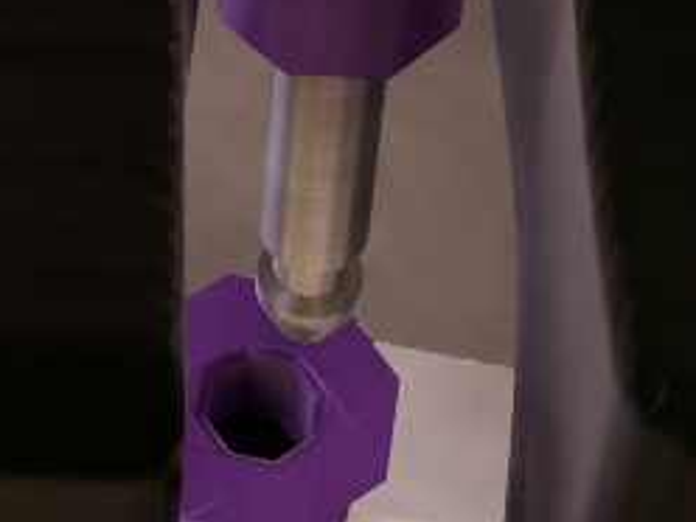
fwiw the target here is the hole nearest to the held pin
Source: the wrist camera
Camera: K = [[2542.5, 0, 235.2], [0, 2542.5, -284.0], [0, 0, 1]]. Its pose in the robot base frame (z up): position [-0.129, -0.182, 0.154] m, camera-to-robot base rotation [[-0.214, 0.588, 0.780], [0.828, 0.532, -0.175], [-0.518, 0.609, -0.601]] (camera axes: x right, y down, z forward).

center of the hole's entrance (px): (261, 404)
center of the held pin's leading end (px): (305, 322)
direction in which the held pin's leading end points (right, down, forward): [-0.04, 0.74, 0.67]
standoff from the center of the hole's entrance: 14.0 mm
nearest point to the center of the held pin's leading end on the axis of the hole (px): (280, 317)
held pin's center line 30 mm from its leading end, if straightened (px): (356, 100)
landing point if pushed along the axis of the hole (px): (286, 409)
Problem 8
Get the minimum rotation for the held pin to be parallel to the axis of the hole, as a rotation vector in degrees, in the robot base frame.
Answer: [0, 3, -6]
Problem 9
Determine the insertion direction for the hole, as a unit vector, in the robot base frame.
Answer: [0.99, 0.15, 0.02]
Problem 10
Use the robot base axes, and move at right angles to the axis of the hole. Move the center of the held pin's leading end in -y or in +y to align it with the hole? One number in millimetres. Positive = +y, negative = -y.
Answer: -1.8
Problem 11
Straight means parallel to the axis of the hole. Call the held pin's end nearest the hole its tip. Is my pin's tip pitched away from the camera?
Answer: No.
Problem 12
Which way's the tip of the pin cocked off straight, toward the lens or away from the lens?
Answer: Toward
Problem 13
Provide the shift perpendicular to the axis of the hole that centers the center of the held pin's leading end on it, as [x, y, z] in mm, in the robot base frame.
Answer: [0.3, -1.8, 0.8]
